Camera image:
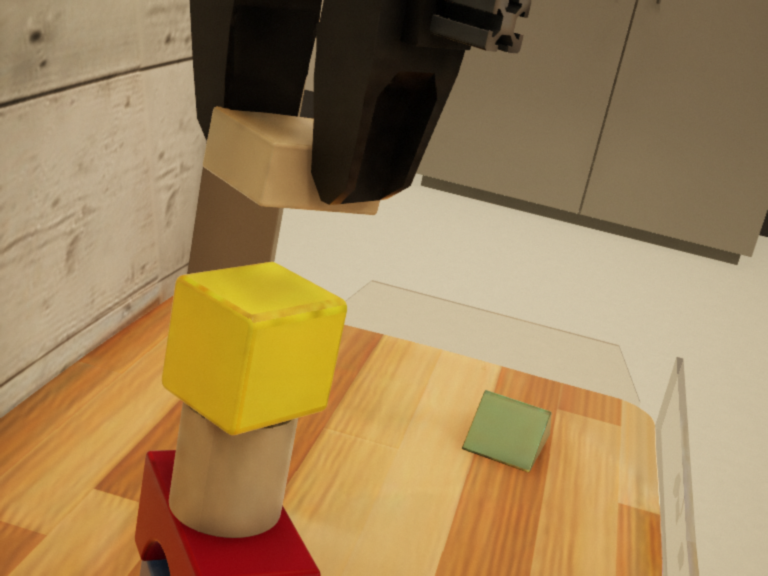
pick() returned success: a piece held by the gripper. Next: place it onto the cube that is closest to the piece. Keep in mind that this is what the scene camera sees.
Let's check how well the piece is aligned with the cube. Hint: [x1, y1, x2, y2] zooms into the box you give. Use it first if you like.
[130, 10, 460, 340]
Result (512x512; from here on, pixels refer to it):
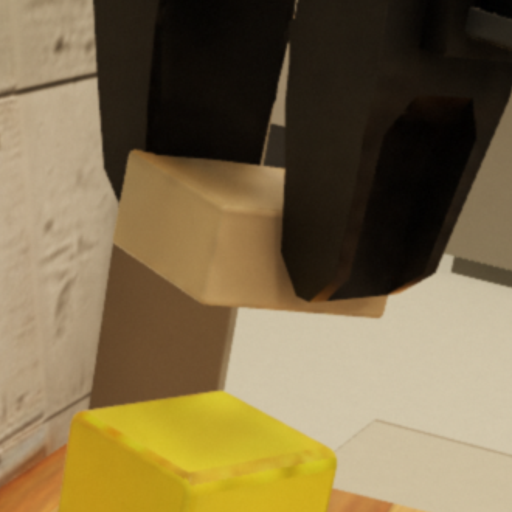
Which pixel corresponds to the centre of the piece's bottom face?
[245, 281]
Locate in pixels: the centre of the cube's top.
[208, 428]
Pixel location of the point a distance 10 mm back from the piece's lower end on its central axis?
[260, 213]
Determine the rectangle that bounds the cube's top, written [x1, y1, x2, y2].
[73, 384, 342, 478]
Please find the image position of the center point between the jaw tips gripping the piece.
[262, 252]
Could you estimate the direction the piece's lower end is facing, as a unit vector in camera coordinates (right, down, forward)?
[-0.23, 0.93, 0.28]
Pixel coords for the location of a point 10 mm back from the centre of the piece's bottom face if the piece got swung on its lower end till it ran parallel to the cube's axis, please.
[257, 214]
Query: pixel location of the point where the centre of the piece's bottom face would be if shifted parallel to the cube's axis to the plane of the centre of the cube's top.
[218, 435]
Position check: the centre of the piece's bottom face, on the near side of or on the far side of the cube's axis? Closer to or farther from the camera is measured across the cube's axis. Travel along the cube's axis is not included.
near side
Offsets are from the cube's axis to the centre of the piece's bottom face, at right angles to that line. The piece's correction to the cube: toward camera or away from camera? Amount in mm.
Away from camera, 2.2 mm.
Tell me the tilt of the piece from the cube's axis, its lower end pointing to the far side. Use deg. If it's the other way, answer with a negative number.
-3
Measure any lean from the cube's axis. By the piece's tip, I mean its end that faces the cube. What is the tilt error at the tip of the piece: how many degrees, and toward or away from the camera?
3° toward the camera
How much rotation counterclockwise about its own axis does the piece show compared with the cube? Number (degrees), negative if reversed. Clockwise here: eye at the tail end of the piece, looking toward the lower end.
-13
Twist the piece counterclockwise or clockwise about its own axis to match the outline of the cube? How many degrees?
counterclockwise, 13 degrees
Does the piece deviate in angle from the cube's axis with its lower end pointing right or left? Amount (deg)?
left, 2 degrees
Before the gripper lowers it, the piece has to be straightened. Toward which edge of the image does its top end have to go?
Left
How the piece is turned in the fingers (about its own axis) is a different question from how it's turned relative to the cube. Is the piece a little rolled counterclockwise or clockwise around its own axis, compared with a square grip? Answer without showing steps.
clockwise
